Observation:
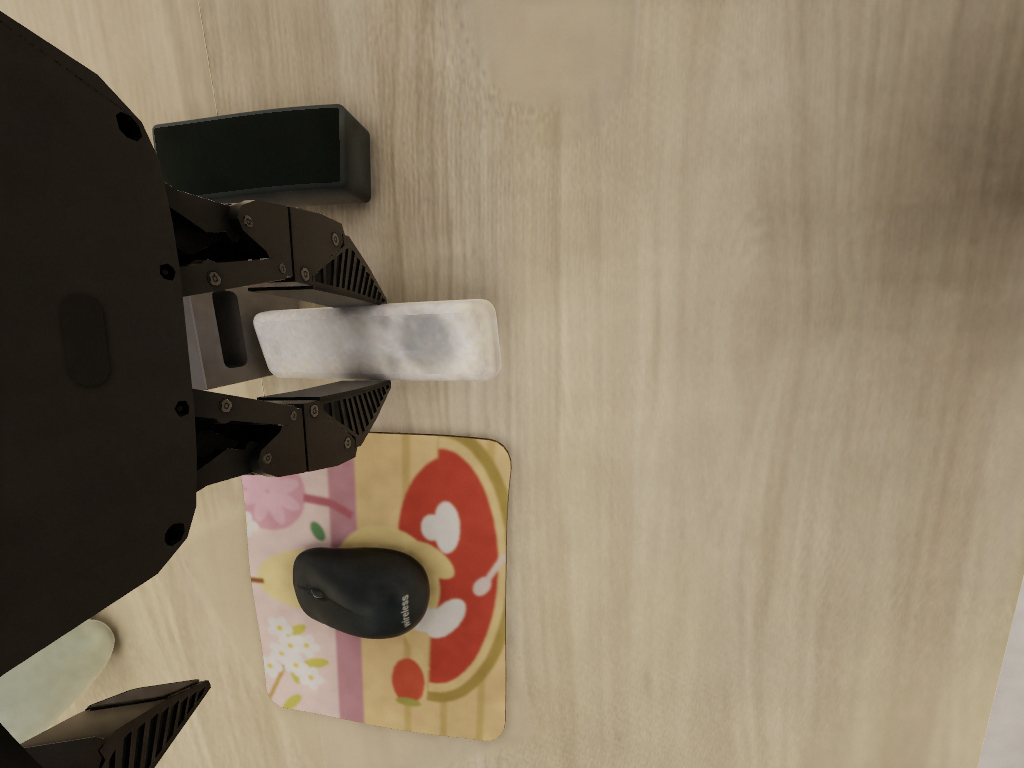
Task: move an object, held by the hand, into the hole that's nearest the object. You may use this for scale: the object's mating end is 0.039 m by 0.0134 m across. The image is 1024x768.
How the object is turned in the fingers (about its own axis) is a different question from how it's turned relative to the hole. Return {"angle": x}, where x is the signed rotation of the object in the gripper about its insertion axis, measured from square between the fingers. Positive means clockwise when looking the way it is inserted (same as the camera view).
{"angle": -15}

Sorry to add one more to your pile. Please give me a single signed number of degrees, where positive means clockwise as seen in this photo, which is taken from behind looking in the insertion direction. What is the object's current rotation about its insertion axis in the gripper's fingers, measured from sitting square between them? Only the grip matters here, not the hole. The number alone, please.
-15

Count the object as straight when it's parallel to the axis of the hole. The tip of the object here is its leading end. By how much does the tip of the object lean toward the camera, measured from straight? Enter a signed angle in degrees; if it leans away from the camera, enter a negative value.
-12°

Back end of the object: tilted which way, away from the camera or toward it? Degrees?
Toward the camera, 12°

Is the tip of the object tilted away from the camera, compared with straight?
Yes

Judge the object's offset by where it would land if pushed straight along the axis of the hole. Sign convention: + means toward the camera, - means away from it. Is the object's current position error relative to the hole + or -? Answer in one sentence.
The error is -.

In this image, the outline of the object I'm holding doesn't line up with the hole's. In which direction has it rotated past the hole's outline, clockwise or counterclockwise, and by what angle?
Counterclockwise, 10°.

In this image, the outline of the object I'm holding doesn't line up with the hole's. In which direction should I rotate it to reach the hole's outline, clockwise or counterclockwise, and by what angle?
Clockwise, 10°.

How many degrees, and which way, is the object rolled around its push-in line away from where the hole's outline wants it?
10° counterclockwise.

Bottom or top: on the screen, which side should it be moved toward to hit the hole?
top

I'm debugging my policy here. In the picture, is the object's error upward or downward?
Downward

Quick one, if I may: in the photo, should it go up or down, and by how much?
Up, 9 mm
